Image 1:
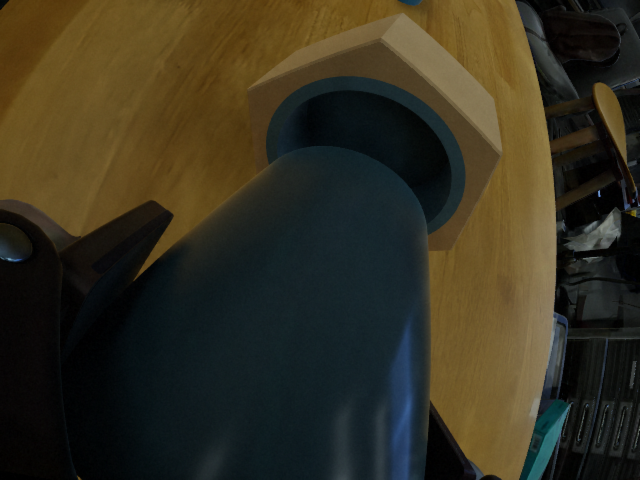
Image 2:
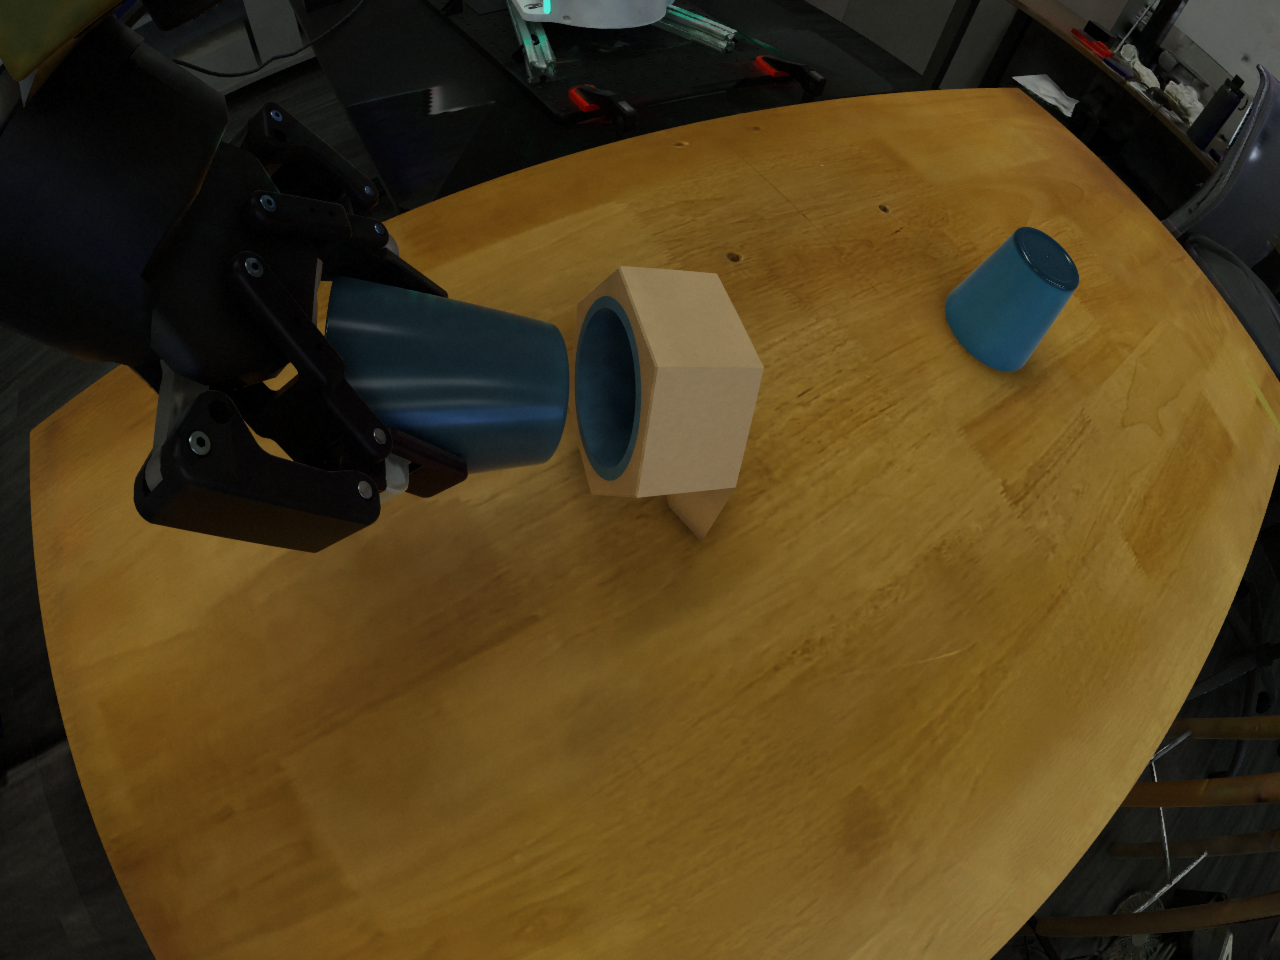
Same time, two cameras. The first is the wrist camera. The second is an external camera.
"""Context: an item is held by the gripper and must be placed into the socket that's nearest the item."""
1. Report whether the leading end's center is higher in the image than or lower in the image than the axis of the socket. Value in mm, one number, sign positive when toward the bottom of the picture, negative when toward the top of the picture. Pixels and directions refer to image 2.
1.2
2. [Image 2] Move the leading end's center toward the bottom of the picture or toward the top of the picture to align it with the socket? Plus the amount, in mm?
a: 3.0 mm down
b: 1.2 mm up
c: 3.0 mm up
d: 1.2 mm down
b
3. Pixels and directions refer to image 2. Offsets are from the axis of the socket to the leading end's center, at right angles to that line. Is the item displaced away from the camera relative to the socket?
Yes
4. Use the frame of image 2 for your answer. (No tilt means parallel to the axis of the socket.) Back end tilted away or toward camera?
toward
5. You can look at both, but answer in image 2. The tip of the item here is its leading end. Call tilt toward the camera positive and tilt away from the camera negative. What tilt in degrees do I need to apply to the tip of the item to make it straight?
+3°
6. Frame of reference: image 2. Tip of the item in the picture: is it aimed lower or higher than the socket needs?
lower
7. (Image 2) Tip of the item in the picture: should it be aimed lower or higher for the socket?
higher
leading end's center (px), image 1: (338, 222)
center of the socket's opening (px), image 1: (359, 174)
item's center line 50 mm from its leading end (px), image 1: (272, 366)
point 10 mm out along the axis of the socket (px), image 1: (351, 192)
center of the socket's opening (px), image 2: (603, 388)
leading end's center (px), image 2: (546, 393)
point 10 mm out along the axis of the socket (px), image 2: (579, 389)
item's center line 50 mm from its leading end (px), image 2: (417, 387)
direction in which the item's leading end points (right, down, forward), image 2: [0.89, 0.00, 0.46]
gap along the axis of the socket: 23.2 mm
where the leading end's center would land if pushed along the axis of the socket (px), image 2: (602, 391)
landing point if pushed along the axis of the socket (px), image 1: (358, 176)
